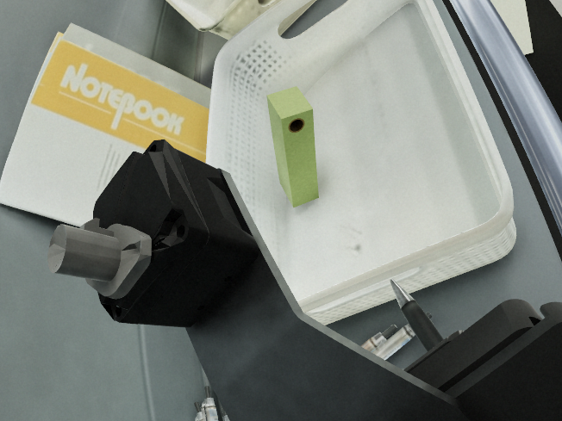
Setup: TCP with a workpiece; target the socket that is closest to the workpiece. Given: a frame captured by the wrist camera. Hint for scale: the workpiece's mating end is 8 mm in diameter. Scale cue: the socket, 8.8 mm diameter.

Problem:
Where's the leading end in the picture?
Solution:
(391, 279)
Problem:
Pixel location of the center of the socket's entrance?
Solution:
(296, 125)
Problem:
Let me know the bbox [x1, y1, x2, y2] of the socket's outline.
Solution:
[289, 119, 303, 131]
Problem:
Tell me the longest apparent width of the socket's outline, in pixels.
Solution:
14
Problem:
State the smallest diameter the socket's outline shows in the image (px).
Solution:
10
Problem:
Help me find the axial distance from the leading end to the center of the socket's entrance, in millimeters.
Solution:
124.2
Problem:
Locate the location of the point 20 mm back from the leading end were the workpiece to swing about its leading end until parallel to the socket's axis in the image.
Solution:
(414, 313)
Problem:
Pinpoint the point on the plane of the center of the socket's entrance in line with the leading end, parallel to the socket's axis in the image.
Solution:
(291, 126)
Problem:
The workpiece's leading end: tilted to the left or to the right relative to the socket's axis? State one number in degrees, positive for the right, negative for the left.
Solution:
0
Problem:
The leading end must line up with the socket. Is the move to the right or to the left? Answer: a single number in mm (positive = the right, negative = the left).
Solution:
2.9
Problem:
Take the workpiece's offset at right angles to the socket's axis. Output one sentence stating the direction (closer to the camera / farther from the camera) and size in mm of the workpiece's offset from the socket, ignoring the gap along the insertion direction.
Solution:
The workpiece is 1.9 mm closer to the camera.
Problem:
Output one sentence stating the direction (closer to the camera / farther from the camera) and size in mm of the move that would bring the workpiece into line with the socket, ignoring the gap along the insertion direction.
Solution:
Move it 1.9 mm farther from the camera.
